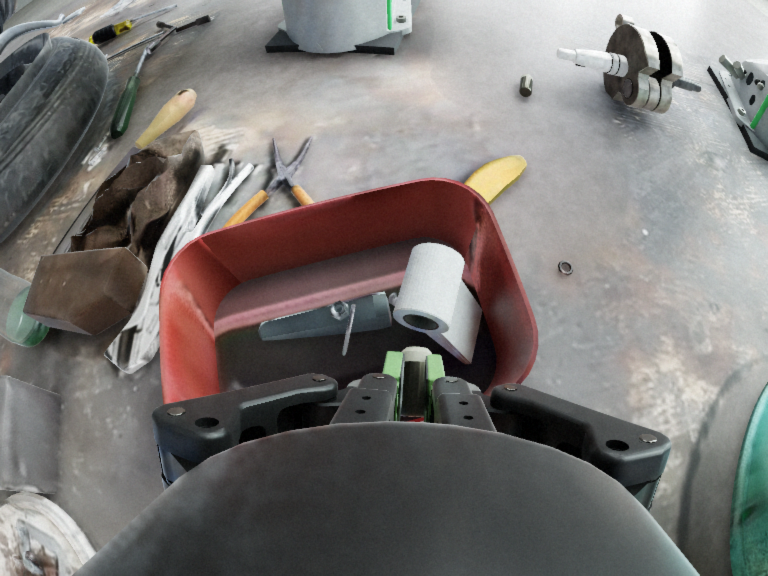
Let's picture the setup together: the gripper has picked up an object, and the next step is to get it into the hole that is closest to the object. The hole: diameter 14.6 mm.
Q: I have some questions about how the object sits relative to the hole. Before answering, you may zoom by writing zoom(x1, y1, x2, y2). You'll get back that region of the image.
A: zoom(320, 280, 470, 430)
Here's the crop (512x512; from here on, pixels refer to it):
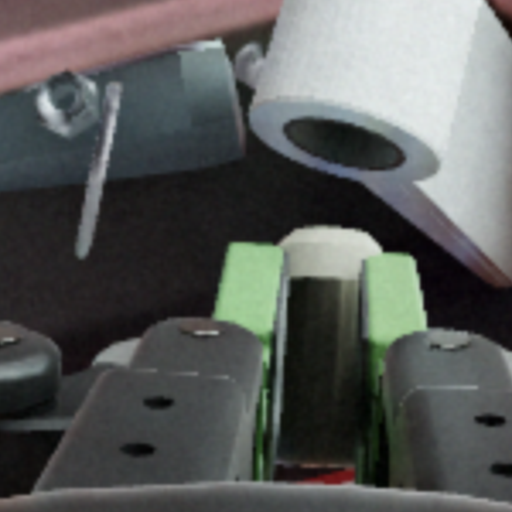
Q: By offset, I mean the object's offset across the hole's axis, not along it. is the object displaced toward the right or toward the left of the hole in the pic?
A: toward the right
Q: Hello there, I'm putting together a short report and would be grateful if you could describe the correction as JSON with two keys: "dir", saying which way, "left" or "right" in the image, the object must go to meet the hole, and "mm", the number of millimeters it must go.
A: {"dir": "left", "mm": 1.5}
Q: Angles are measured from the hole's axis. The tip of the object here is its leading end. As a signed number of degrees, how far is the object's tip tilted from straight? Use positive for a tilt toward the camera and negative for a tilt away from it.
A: +5°
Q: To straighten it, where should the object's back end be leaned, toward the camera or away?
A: It should be leaned toward the camera.
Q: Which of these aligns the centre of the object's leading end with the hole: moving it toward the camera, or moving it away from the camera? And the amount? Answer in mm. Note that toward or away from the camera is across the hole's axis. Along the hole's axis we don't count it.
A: 2.0 mm away
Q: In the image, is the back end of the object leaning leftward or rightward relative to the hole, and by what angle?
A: Rightward, 12°
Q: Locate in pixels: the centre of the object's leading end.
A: [330, 234]
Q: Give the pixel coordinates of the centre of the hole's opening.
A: [343, 144]
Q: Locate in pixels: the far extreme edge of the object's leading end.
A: [327, 243]
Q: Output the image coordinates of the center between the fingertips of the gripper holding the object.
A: [321, 332]
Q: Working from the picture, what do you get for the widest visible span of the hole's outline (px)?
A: 110
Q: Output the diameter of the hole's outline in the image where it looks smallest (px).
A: 37
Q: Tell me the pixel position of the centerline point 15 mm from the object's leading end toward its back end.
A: [324, 350]
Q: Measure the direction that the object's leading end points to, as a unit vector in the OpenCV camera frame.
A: [0.07, -0.94, 0.33]
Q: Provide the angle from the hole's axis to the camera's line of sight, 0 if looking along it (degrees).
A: 70
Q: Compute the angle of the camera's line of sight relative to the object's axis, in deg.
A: 79
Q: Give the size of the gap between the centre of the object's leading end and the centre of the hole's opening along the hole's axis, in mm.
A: 13.1
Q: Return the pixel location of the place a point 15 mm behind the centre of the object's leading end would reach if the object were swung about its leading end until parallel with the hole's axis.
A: [299, 345]
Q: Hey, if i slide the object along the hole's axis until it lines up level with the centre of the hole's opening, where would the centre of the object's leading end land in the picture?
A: [356, 142]
